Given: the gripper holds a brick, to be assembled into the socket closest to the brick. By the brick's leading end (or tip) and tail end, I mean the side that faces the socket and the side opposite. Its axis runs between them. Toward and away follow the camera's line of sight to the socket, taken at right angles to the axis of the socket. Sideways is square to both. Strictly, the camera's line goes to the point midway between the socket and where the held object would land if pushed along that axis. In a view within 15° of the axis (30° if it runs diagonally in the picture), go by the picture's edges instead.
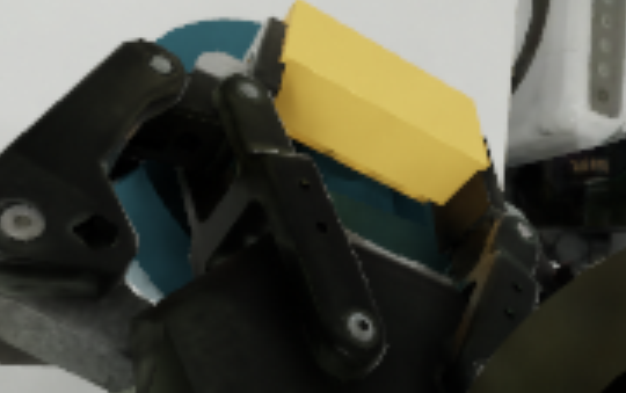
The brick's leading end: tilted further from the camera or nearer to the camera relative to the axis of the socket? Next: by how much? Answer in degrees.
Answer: 0 degrees

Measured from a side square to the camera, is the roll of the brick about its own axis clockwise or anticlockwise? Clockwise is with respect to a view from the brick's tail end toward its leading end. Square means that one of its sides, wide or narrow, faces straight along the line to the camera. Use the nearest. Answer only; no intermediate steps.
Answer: anticlockwise

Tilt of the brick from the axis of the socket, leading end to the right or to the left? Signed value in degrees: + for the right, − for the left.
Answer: -1

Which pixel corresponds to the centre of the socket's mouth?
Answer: (333, 153)

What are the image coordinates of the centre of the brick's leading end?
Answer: (346, 136)

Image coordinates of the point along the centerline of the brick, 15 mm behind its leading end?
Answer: (374, 101)

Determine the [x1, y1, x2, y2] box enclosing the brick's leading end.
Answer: [251, 66, 428, 206]

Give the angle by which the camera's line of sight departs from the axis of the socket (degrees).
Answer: 56

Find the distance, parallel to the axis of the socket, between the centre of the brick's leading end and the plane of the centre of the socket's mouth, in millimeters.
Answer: 6.7 mm

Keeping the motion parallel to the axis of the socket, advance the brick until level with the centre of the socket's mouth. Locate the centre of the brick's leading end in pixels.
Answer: (334, 150)

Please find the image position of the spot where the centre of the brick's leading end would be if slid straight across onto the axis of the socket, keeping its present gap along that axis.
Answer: (345, 138)
